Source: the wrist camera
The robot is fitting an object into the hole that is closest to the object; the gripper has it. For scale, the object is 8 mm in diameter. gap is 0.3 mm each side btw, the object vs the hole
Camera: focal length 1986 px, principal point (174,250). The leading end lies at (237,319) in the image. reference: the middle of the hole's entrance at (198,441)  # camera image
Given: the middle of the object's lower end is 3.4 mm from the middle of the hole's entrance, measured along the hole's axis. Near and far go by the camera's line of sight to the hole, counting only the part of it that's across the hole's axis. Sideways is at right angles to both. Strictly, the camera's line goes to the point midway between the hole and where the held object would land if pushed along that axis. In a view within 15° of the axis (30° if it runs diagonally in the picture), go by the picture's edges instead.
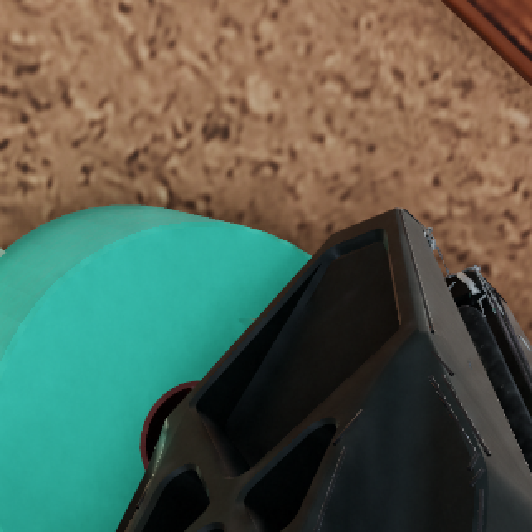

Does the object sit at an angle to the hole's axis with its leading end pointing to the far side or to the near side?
Near side

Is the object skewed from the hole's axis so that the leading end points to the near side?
Yes

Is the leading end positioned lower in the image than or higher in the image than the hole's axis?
Higher

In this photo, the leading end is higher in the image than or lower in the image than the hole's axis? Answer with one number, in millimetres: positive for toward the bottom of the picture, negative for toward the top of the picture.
-10
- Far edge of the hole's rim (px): (246,461)
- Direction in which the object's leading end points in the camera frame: [-0.48, -0.15, 0.86]
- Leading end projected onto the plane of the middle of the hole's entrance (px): (222,313)
